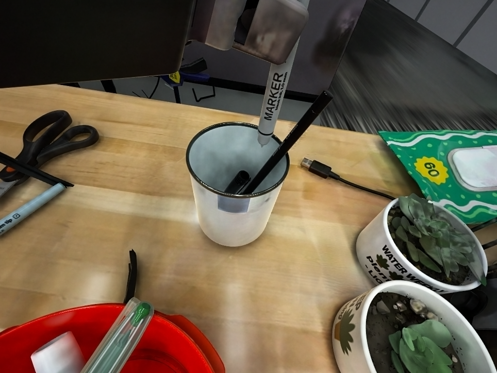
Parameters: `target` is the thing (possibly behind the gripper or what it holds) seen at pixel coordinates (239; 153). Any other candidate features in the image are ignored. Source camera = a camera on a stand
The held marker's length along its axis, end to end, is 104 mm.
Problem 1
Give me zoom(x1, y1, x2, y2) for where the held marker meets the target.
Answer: zoom(140, 0, 390, 250)
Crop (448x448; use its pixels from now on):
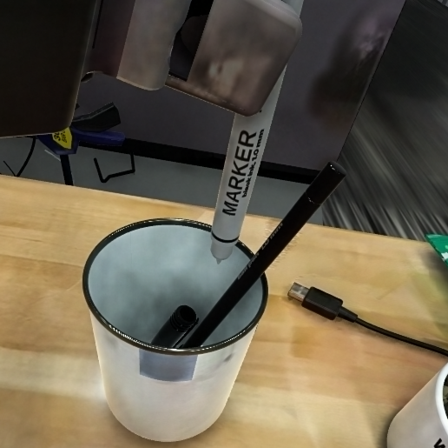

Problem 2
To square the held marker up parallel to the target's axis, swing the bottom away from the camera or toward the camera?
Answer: toward

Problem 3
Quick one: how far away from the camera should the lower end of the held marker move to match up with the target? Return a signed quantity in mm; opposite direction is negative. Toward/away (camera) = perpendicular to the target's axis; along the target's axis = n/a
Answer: -7

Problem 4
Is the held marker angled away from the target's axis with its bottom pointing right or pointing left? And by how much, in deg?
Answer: left, 1°
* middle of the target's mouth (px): (177, 275)
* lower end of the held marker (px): (218, 263)
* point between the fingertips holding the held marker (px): (262, 58)
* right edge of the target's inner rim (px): (264, 288)
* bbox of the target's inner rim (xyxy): [89, 220, 263, 347]
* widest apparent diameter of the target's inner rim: 177 px
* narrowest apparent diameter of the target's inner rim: 126 px
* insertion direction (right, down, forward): [-0.10, 0.59, 0.80]
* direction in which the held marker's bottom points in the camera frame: [-0.11, 0.51, 0.85]
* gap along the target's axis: 3 mm
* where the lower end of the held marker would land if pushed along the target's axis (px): (217, 268)
